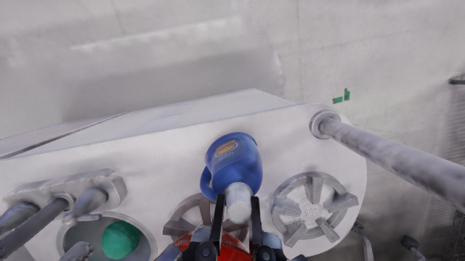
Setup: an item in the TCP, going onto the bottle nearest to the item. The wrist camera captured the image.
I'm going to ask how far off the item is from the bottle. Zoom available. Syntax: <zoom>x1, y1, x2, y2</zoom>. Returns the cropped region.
<zoom>190, 140, 290, 240</zoom>
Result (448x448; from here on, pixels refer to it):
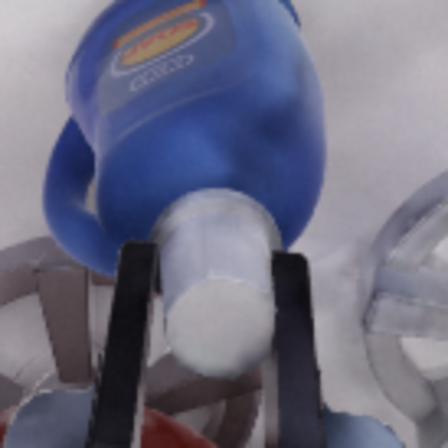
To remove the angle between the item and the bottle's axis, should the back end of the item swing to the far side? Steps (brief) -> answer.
If it were straight, the item would be seen about 39° from end-on
It's seen about 32° from end-on
Its back end leans 39 - 32 = 7° to the near side, so its leading end points to the far side
Final answer: yes
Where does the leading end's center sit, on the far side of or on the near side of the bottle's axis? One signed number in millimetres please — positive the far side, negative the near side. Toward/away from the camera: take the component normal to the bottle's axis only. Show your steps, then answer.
Leading end at (214, 248), bottle at (214, 237)
Gap along the axis ≈ 2.8 mm
Pushed straight on, it lands at (213, 238)
Its miss has a component of 1.4 px to the far side
Scale that way ≈ 4.19 px/mm
Offset = 1.4 / 4.19 = 0.3 mm
Final answer: +0.3
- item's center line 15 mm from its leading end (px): (219, 296)
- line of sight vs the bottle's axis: 38 deg
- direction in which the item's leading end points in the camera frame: [-0.02, -0.19, 0.98]
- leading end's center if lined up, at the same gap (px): (215, 246)
